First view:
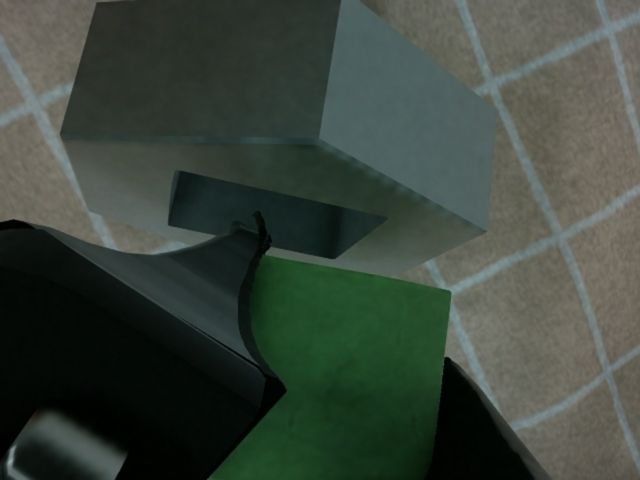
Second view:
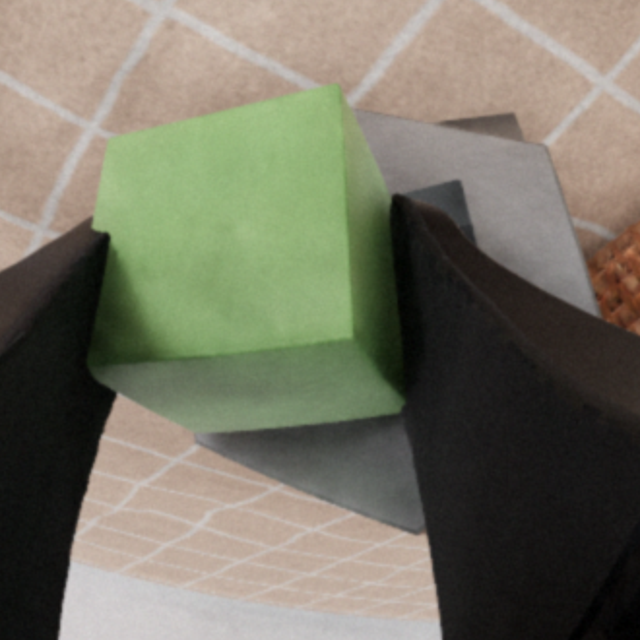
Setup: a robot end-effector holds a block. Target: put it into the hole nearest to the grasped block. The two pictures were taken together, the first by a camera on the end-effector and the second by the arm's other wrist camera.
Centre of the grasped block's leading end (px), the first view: (323, 275)
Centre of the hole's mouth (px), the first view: (266, 221)
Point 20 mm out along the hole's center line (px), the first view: (247, 326)
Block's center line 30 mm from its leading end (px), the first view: (297, 446)
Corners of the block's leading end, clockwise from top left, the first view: (215, 267), (246, 244), (454, 286), (376, 297)
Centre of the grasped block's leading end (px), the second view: (300, 323)
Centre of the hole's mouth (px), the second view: (377, 296)
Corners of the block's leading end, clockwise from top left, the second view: (205, 247), (398, 211), (420, 412), (196, 435)
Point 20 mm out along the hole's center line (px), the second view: (347, 254)
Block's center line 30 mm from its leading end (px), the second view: (219, 238)
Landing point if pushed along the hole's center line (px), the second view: (317, 338)
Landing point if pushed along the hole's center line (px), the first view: (330, 227)
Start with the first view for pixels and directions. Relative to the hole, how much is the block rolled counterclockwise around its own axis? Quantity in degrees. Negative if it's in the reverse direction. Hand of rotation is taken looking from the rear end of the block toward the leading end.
-3
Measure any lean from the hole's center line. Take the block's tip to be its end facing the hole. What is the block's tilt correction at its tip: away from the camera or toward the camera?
The tip needs 5° away from the camera.
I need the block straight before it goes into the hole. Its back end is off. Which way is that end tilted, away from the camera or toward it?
Away from the camera.
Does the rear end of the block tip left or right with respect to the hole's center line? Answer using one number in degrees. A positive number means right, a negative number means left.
0
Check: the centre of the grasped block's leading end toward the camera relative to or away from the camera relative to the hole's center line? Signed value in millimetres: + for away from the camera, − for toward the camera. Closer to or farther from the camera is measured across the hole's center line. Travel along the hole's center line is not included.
-3.1
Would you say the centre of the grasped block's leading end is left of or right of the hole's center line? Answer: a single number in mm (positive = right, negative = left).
11.9
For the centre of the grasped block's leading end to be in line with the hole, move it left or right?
Left
